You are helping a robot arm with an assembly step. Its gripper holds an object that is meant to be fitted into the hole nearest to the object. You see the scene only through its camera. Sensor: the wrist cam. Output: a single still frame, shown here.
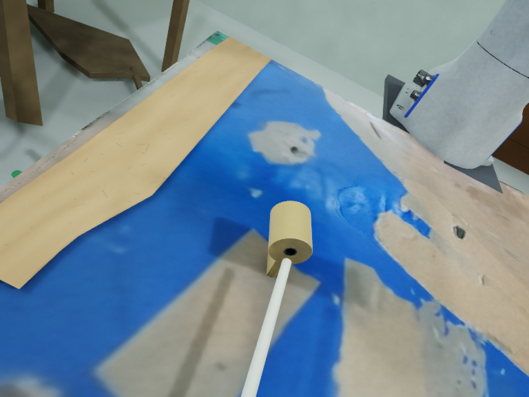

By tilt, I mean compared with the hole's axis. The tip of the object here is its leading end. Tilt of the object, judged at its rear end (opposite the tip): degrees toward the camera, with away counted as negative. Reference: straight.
5°
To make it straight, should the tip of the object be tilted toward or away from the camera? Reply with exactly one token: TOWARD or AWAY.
TOWARD
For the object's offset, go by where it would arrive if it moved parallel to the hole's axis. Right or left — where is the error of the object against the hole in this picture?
Left
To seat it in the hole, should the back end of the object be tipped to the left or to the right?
right
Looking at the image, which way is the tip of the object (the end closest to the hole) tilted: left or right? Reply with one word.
right
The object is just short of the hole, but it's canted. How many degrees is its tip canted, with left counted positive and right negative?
-12°
